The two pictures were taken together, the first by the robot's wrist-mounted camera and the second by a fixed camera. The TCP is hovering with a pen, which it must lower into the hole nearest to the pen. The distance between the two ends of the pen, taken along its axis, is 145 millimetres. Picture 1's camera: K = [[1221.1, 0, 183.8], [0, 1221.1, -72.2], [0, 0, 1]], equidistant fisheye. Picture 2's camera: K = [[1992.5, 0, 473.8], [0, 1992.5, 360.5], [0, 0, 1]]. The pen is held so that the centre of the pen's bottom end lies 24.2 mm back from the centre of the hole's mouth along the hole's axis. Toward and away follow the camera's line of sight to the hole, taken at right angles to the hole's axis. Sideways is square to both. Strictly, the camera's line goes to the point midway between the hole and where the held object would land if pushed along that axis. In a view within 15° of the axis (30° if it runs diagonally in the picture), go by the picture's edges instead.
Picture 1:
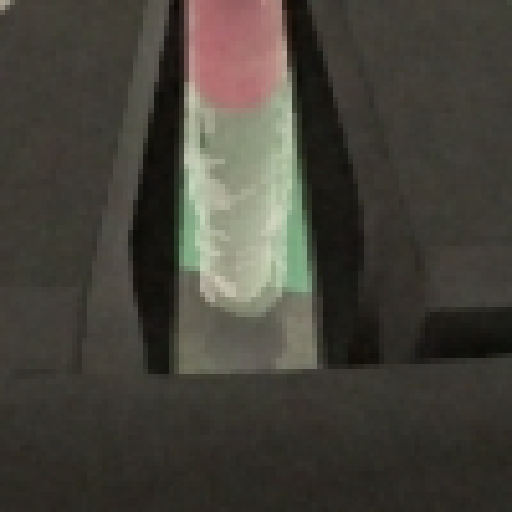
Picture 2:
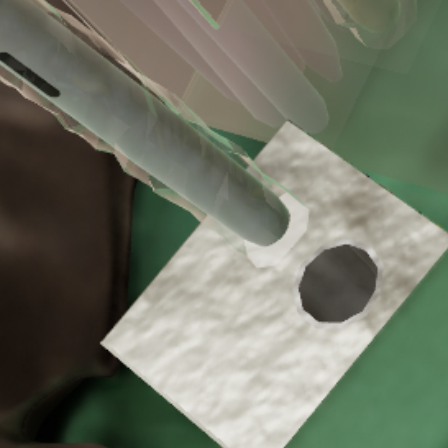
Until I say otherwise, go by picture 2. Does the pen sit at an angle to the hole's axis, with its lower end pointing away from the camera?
No

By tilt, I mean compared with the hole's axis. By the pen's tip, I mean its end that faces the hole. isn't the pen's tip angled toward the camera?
yes

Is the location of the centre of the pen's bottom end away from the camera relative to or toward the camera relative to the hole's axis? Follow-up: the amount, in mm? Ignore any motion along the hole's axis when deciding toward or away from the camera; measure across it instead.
Away, 3 mm

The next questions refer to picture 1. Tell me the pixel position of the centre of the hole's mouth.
(244, 338)

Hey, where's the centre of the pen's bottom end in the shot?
(243, 279)

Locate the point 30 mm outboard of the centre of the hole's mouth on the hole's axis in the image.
(242, 248)

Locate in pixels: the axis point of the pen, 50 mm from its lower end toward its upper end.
(239, 165)

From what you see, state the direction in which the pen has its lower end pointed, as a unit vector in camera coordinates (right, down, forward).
[0.05, 0.61, 0.79]

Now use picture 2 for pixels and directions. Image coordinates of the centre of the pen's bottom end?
(276, 229)

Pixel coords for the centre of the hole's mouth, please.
(338, 283)

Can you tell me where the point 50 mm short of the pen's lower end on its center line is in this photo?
(96, 93)

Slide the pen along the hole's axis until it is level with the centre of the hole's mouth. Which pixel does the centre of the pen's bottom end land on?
(326, 279)

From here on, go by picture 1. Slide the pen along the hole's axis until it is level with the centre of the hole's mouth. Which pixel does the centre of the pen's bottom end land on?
(244, 350)
